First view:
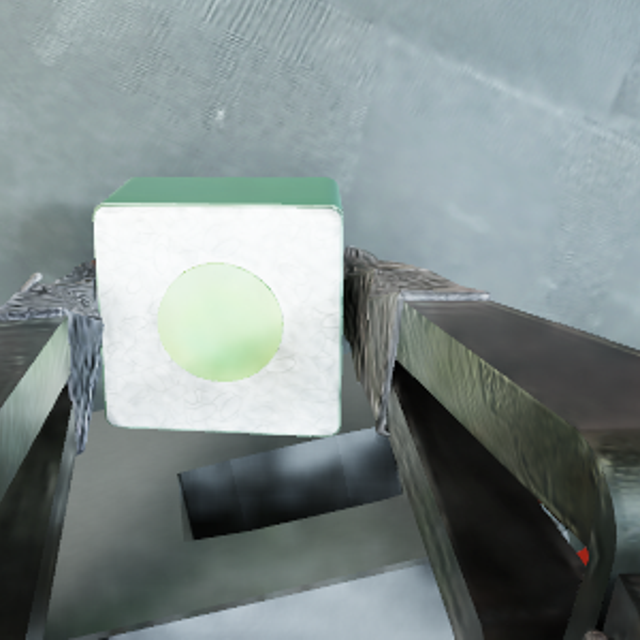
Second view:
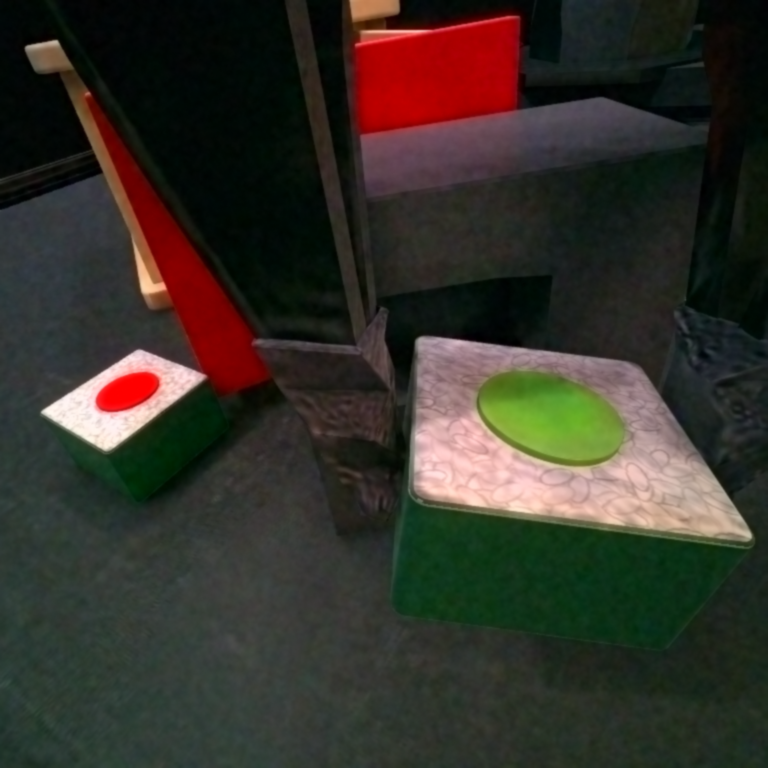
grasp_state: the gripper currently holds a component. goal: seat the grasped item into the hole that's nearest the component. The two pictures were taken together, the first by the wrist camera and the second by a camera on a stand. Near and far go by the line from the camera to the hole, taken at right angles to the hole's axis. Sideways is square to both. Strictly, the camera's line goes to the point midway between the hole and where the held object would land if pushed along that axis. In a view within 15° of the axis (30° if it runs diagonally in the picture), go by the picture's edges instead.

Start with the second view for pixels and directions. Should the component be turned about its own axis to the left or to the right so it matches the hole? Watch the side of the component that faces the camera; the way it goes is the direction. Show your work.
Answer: Across its leading end, its midline runs from (407, 386) to (615, 412)
Matched to the hole, that would run from (407, 405) to (621, 393)
So it's rolled about 13° to the right
Final answer: Left
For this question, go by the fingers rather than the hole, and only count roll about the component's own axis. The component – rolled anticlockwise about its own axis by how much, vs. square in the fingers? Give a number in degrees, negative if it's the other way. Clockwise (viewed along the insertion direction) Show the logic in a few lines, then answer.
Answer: Across its leading end, its midline runs from (407, 386) to (615, 412)
Square in the fingers, that would run from (406, 400) to (620, 398)
So it's rolled about 10° clockwise
Final answer: -10
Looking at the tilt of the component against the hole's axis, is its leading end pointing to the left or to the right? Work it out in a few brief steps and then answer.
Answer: Leading end at (511, 399)
30 mm back along its center line: (545, 536)
If it were straight, that would be at (585, 544)
The difference has a component of 33.7 px to the left
At about 7.92 px/mm, that's 33.7 / 7.92 = 4.3 mm
Its back end leans asin(4.3 / 30) = 8° that way, so its leading end points to the right
Final answer: Right
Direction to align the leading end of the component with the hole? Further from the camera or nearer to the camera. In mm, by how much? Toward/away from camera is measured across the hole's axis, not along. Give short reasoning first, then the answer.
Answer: The second view: leading end at (511, 399), hole at (446, 346)
The first view: leading end at (227, 403), hole at (296, 479)
Let g be the gap along the axis, d the offset away from the second view's camera, and s the offset to the right in the second view
s ≈ 6.9 mm
In the second view it looks 13.1 mm out along the axis: 0.59 g + 0.81 d - 0.05 s = 13.1
In the first view it looks 14.2 mm out along the axis: 0.89 g + 0.41 d - 0.18 s = 14.2
Solving: g = 14.6 mm, d = 6.0 mm
Final answer: 6.0 mm nearer
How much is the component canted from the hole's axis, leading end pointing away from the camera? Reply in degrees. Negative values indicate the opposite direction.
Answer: 8
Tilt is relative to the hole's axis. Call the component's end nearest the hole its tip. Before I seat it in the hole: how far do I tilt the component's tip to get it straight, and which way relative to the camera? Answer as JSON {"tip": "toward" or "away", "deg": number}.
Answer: {"tip": "toward", "deg": 8}
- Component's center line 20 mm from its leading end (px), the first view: (224, 291)
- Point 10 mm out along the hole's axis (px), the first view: (284, 424)
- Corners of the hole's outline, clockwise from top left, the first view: (175, 472), (390, 422), (440, 487), (184, 546)
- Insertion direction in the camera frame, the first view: [0.22, 0.96, 0.17]
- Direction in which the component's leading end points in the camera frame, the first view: [0.04, 0.97, 0.25]
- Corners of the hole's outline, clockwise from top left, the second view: (331, 305), (553, 268), (542, 381), (354, 413)
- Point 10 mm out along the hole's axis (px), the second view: (458, 376)
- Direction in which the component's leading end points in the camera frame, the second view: [0.07, -0.56, 0.83]
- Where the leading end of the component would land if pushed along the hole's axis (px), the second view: (488, 354)
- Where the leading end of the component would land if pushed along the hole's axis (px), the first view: (244, 481)
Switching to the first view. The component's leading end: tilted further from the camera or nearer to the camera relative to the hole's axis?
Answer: Further
